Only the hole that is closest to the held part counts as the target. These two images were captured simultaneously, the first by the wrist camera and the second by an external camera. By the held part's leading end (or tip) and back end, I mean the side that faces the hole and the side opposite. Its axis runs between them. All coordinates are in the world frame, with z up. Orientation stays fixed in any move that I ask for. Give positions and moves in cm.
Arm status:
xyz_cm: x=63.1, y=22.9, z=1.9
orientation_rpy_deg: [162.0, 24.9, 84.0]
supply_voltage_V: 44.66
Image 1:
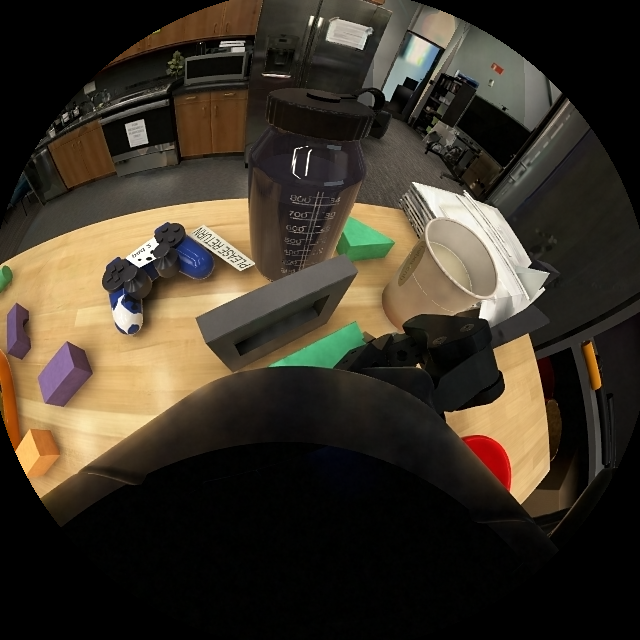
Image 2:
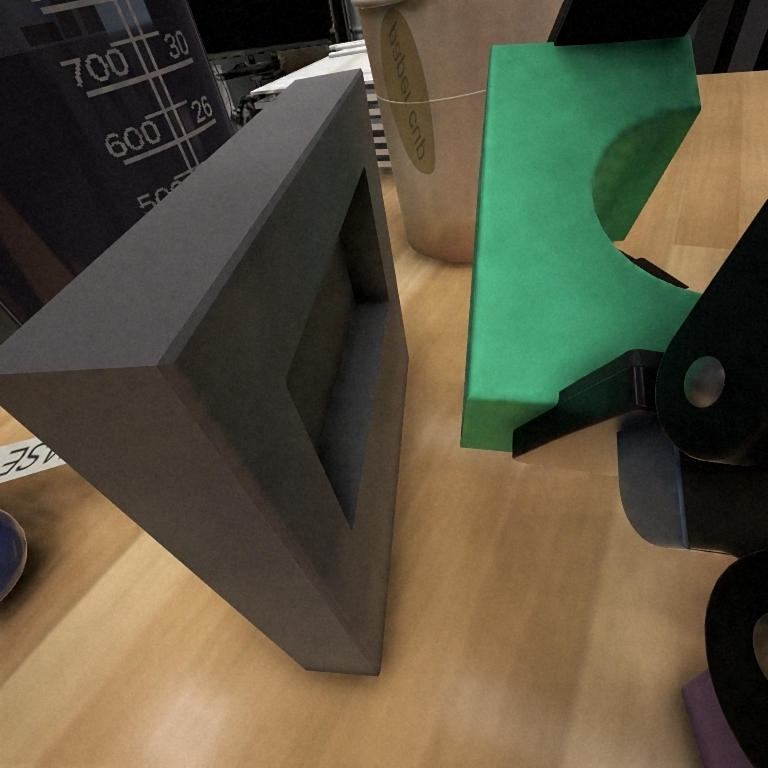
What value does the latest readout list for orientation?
[162.0, 24.9, 84.0]

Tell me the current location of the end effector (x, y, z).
x=63.1, y=22.9, z=1.9

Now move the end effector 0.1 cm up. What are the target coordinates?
x=63.1, y=22.9, z=2.0
